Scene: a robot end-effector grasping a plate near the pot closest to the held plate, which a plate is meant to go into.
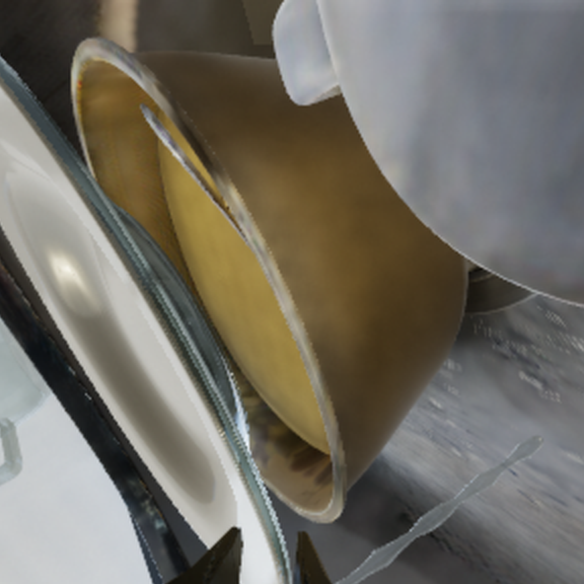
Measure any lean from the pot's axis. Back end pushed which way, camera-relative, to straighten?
Away from the camera.

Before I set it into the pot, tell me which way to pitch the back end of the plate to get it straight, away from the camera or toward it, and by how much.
Away from the camera by 7°

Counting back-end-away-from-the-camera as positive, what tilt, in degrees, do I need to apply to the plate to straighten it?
7 degrees
